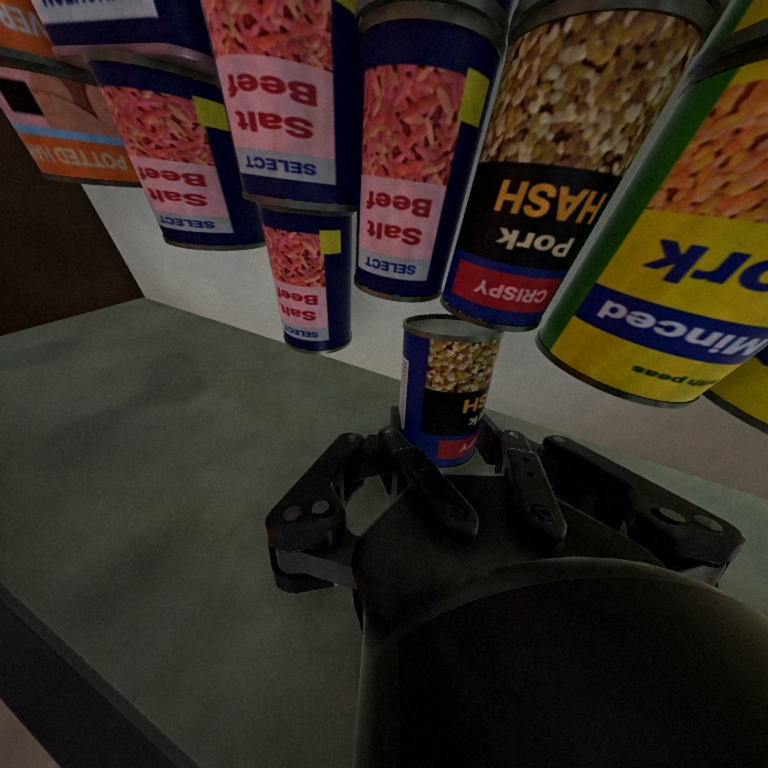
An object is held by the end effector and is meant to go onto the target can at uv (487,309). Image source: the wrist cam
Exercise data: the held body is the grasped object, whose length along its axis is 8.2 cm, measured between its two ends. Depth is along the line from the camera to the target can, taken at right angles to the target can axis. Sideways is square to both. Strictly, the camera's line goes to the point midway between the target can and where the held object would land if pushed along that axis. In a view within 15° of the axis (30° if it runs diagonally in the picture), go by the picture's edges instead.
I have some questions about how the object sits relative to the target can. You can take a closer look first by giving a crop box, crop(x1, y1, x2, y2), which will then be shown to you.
crop(330, 210, 600, 480)
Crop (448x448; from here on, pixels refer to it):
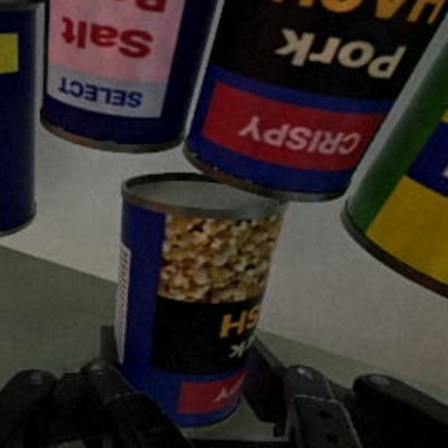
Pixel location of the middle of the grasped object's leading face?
(202, 187)
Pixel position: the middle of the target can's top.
(261, 164)
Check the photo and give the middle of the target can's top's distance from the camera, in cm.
14.7 cm
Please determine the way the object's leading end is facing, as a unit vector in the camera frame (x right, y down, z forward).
[0.02, -0.89, -0.45]
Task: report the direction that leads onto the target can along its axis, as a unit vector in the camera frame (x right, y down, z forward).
[0.09, -0.76, -0.65]
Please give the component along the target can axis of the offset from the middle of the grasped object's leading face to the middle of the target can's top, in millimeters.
6.5
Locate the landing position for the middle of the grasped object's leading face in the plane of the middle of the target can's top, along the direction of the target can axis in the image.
(208, 168)
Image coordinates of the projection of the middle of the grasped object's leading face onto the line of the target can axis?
(254, 182)
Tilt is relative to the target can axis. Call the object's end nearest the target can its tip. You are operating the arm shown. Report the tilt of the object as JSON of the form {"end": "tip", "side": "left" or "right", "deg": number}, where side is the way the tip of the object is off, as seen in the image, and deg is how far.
{"end": "tip", "side": "left", "deg": 9}
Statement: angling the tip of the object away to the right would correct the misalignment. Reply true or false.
true
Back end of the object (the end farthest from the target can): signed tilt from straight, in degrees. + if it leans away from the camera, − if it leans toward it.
-11°
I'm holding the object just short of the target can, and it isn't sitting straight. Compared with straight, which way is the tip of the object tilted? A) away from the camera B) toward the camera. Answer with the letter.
A
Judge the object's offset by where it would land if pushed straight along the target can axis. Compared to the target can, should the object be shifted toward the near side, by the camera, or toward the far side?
Toward the far side, 14.7 mm.
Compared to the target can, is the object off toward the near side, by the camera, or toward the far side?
Toward the near side, 14.7 mm.
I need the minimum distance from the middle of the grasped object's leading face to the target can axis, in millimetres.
21.3
